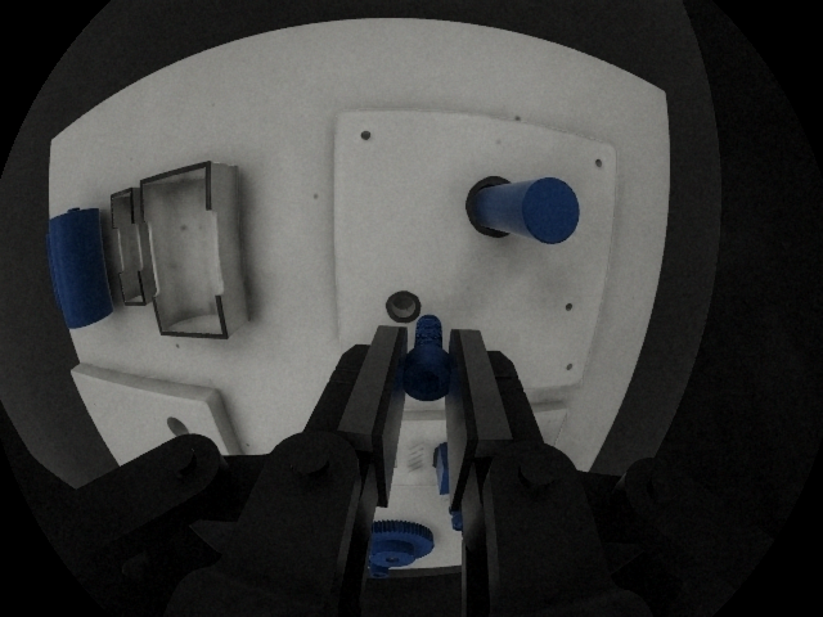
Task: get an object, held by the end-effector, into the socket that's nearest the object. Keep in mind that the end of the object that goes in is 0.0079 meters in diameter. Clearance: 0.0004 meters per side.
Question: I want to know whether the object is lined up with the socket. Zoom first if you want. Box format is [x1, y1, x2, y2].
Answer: [340, 260, 470, 390]
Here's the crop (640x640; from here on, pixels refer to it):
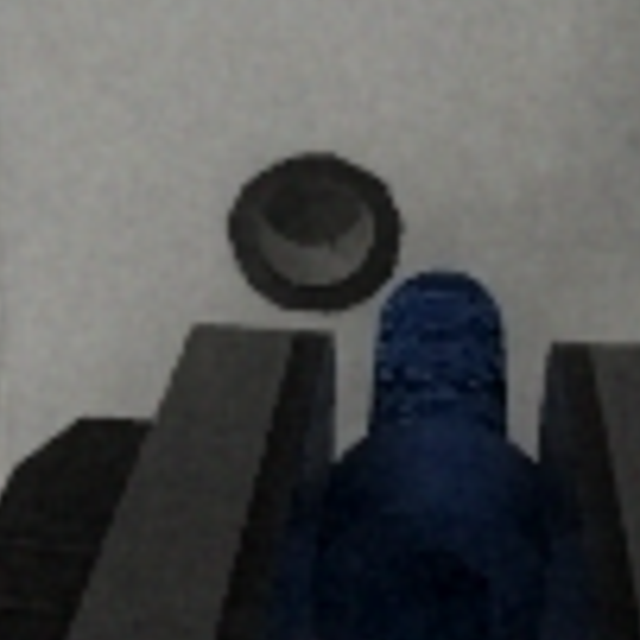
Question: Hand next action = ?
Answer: Swing the object's back end 7.4° right and 5.7° closer to the camera, pivoting on its leading end. Shift the object 7 mm left and 2 mm closer to the camera. Then guide it straight in.
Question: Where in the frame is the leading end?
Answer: (441, 325)
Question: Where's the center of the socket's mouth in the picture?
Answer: (316, 235)
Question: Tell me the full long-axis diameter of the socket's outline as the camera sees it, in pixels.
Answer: 118 px
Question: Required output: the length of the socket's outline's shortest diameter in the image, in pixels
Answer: 110 px
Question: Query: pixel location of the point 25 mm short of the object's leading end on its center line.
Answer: (433, 574)
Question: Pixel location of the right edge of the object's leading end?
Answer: (504, 318)
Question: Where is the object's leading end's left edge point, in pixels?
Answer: (379, 331)
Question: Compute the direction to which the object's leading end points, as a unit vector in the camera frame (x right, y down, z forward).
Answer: [0.07, -0.44, 0.90]
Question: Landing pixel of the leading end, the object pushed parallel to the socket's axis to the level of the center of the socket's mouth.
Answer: (418, 237)
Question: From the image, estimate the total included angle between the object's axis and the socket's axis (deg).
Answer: 9.4°
